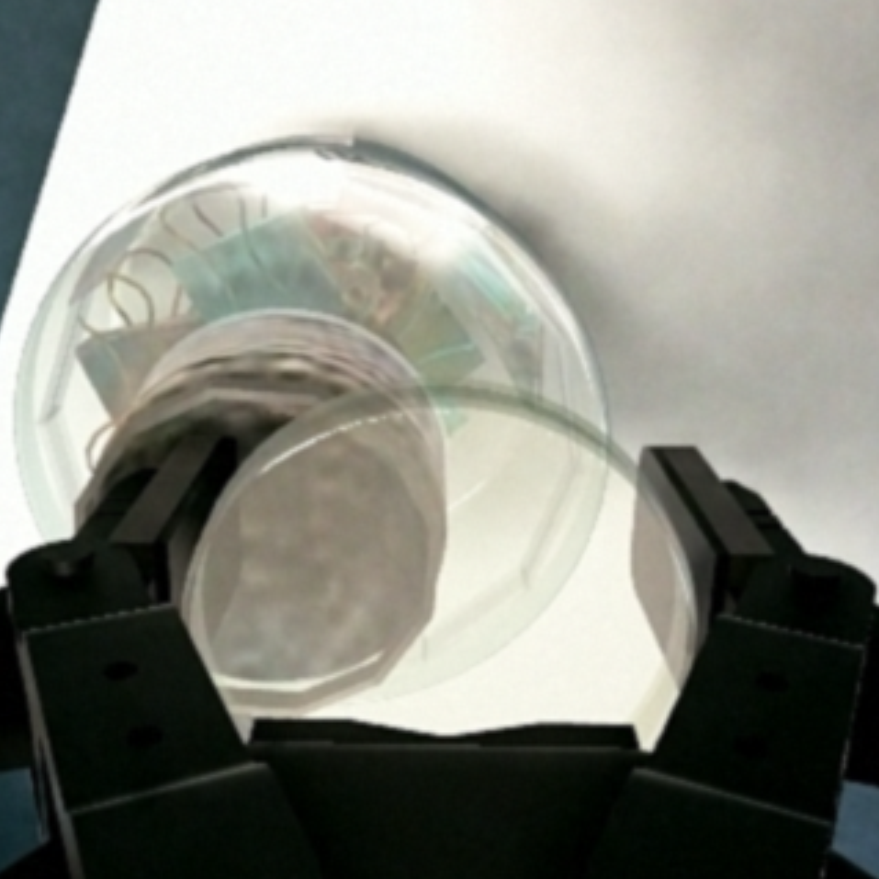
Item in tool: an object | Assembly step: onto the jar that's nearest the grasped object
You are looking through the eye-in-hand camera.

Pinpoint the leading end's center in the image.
[439, 608]
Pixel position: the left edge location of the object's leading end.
[194, 573]
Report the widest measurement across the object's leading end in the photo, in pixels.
489
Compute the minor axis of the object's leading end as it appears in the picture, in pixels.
428
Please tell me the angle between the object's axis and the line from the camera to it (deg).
30.2
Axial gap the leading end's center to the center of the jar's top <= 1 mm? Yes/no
No
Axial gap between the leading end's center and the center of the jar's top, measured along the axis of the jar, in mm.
23 mm
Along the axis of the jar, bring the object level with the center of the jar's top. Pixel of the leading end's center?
[438, 526]
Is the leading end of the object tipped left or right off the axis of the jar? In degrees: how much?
0.1° left
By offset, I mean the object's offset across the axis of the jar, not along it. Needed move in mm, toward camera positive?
-10 mm
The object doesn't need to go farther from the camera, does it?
Yes, it does.
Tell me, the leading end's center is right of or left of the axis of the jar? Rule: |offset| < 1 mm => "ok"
Right
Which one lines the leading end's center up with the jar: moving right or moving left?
Left
